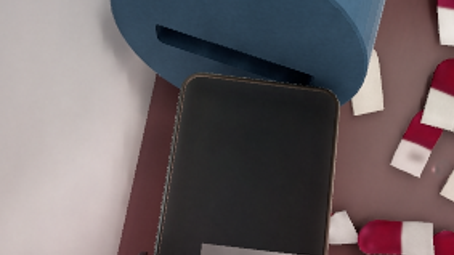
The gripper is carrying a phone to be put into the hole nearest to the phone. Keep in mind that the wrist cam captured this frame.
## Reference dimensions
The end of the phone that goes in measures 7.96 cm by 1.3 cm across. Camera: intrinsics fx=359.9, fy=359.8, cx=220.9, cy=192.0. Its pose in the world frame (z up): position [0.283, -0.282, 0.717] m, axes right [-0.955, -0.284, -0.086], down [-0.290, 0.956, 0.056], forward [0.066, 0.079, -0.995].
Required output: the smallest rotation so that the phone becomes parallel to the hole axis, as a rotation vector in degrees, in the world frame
[2, 3, -9]
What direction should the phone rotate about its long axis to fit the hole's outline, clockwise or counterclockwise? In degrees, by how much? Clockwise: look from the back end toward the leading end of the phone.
3.9° clockwise
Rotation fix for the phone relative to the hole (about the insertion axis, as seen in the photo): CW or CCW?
CW
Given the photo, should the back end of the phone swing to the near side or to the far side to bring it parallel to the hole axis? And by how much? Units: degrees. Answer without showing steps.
1.3° to the near side
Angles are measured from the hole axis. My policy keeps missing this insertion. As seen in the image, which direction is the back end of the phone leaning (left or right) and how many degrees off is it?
Right, 9.8 degrees
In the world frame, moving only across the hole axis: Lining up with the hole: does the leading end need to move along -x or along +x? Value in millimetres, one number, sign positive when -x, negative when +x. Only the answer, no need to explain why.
-17
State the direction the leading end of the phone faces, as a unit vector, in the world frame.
[0.17, -0.96, -0.22]
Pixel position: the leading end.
(261, 83)
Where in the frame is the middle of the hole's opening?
(234, 58)
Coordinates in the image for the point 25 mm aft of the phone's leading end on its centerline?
(255, 130)
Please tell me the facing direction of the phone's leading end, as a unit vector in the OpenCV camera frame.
[0.13, -0.98, 0.16]
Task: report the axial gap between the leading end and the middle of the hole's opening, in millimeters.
7
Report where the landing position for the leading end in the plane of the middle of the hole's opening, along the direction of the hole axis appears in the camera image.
(264, 72)
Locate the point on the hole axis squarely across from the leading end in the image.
(230, 69)
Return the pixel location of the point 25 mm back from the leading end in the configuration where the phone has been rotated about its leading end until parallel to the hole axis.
(247, 128)
